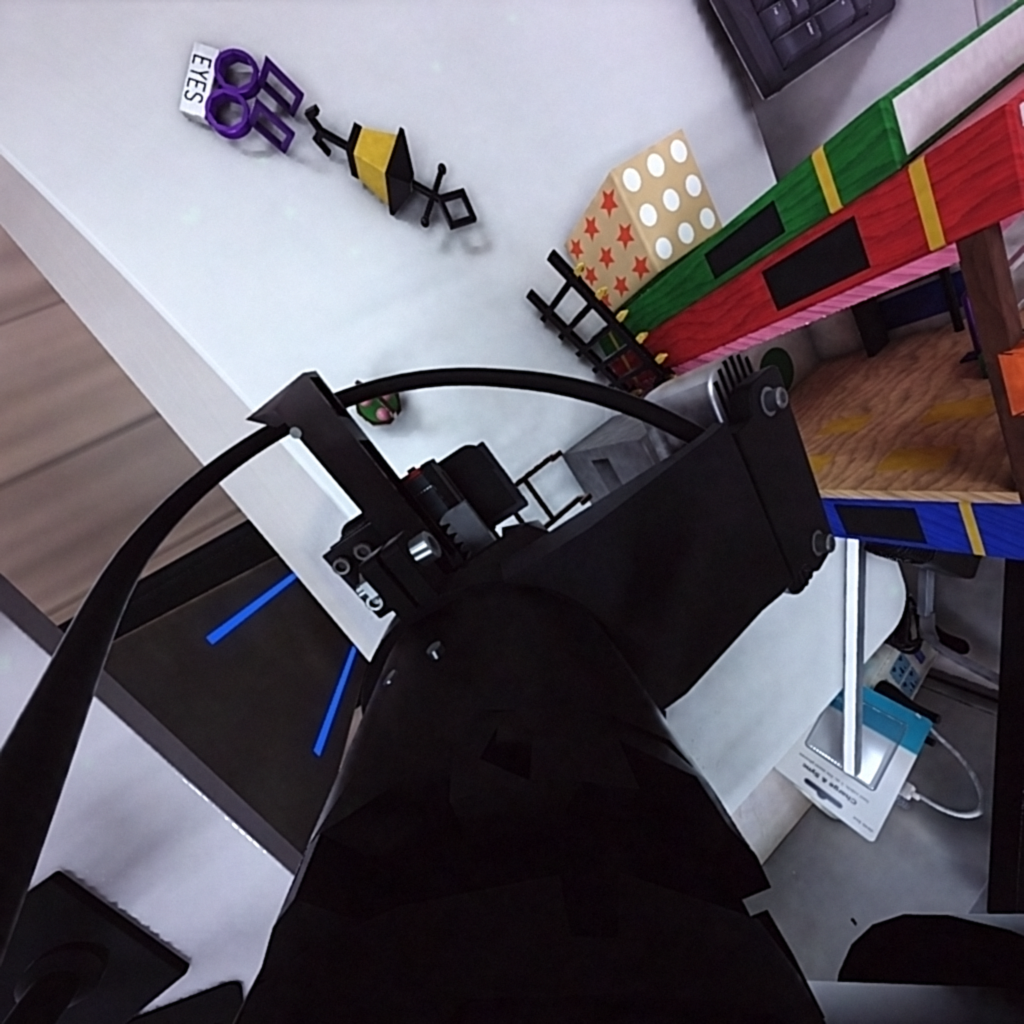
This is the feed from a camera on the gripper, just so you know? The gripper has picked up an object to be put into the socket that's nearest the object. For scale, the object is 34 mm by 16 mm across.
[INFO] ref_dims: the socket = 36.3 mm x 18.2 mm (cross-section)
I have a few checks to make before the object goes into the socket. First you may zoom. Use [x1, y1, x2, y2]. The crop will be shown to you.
[460, 360, 700, 600]
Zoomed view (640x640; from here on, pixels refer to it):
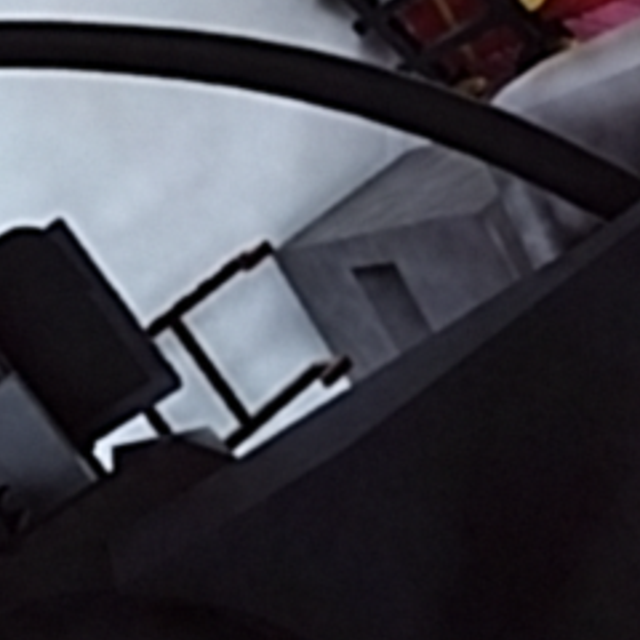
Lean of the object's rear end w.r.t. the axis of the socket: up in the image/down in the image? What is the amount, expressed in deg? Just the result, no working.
Down, 2.0°
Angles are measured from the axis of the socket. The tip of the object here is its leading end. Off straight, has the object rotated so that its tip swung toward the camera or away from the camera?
Away from the camera
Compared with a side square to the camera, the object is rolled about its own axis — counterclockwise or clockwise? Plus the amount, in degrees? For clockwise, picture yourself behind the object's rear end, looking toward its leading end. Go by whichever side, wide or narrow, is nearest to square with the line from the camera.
Clockwise, 10.8°
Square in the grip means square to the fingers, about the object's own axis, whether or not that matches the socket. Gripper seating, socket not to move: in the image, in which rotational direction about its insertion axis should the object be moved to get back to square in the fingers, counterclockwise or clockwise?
Clockwise
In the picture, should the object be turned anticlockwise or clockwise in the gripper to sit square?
clockwise
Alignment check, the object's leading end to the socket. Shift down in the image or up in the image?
Down
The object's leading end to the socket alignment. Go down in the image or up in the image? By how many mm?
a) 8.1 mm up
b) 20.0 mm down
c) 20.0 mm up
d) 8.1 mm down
b
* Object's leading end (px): (295, 308)
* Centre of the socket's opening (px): (408, 330)
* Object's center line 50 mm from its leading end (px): (129, 444)
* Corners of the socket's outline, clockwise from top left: (349, 268), (393, 262), (470, 396), (422, 391)
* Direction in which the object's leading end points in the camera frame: [0.75, -0.61, 0.26]
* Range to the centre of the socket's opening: 21.1 cm
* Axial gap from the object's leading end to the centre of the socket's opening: 19.6 mm
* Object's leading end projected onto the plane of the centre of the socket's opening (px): (359, 259)
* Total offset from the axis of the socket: 20.3 mm
